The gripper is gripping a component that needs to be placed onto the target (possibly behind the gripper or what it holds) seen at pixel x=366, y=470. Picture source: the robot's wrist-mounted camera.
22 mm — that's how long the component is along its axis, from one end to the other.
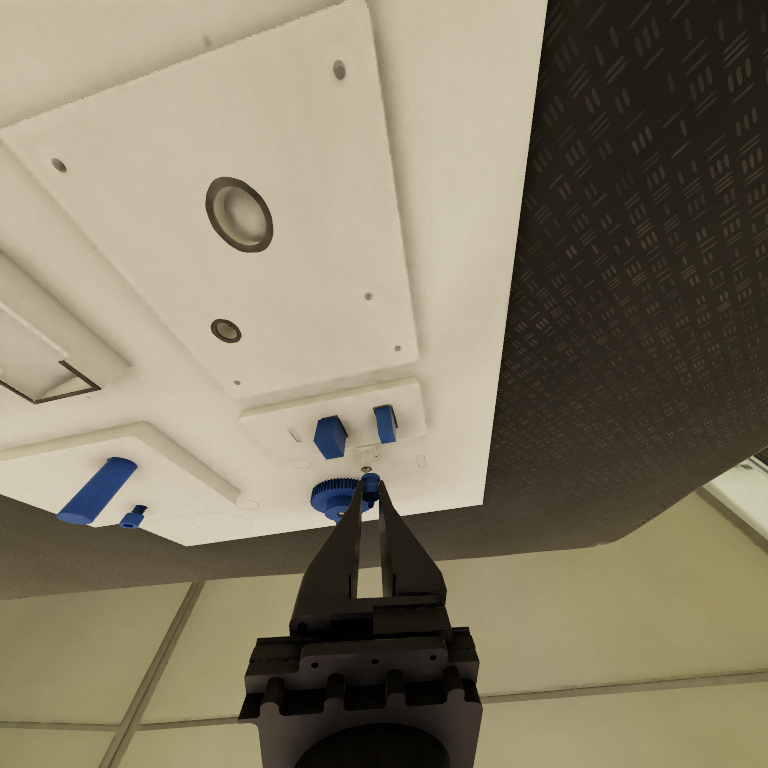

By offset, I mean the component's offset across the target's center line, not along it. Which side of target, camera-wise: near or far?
Far.

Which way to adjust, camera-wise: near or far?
Near.

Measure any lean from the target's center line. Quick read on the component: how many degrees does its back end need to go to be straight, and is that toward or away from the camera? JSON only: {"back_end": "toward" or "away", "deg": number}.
{"back_end": "away", "deg": 7}

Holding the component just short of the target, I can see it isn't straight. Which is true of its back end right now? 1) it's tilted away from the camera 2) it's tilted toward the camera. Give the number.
2

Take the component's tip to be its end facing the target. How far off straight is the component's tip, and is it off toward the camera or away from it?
7°, away from the camera

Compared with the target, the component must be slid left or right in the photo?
Left
